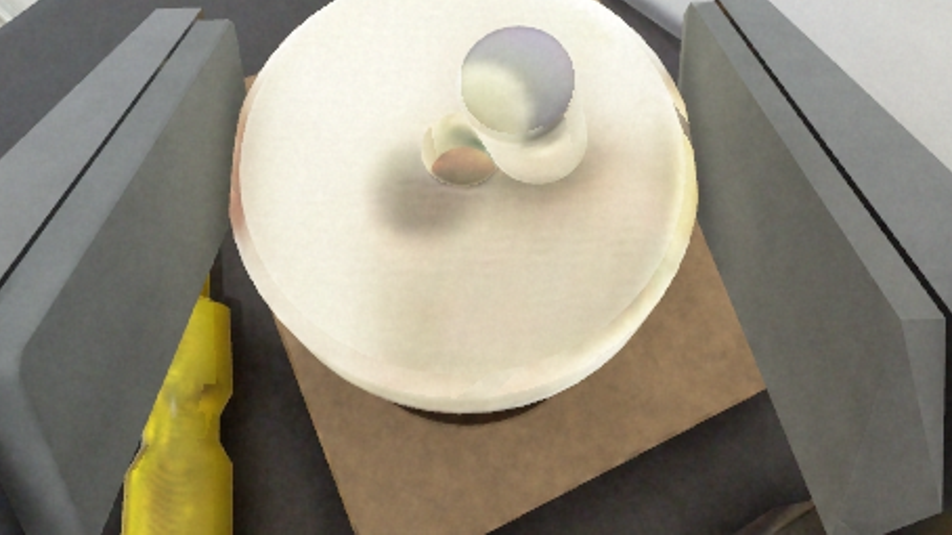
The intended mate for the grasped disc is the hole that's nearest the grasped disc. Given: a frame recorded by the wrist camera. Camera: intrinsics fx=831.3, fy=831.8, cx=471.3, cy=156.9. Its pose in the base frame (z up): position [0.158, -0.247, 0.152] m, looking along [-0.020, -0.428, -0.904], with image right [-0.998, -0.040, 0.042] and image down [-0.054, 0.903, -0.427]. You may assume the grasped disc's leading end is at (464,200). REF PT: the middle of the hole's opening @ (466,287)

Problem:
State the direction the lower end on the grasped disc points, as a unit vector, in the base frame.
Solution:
[-0.05, -0.02, -1.00]
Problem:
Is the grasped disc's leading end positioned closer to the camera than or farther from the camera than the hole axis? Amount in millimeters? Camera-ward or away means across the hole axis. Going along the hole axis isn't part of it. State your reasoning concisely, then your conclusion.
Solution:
Lower end at (464,200), hole at (466,287)
Gap along the axis ≈ 53.4 mm
Pushed straight in, it lands at (453,329)
Its miss has a component of 43.8 px closer to the camera
Scale that way ≈ 6.18 px/mm
Offset = 43.8 / 6.18 = 7.1 mm
Answer: Closer, 7.1 mm
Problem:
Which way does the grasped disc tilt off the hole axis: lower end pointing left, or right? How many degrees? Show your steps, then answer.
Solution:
Lower end at (464,200)
20 mm back along its center line: (459,105)
If it were straight, that would be at (473,102)
The difference has a component of 13.4 px left
At about 12.95 px/mm, that's 13.4 / 12.95 = 1.0 mm
Its top leans asin(1.0 / 20) = 3° that way, so its lower end points right
Answer: Right, 3°
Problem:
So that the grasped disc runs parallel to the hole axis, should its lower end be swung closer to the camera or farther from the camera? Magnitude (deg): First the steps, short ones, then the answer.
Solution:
Lower end at (464,200)
20 mm back along its center line: (459,105)
If it were straight, that would be at (473,102)
The difference has a component of 4.4 px closer to the camera
At about 11.36 px/mm, that's 4.4 / 11.36 = 0.4 mm
Its top leans asin(0.4 / 20) = 1° that way, so its lower end points farther from the camera
Answer: Closer, 1°
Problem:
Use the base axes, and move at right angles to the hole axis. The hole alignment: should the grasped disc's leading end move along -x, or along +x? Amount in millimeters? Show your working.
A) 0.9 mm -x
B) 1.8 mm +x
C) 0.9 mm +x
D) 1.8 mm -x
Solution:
Move right ≈ 1.4 mm, along [-1.00, 0.06, 0.00]
Move farther from the camera ≈ 7.1 mm, along [-0.06, -1.00, 0.00]
x: 1.4 × -1.0 + 7.1 × -0.06 = -1.8 mm
Answer: D
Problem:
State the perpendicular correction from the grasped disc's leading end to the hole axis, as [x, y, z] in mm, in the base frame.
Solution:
[-1.9, -7.0, 0.0]
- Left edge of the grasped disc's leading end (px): (262,182)
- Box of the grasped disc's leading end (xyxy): [259, 26, 671, 414]
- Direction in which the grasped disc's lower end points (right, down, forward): [0.01, 0.41, 0.91]
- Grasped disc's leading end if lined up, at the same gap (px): (485,138)
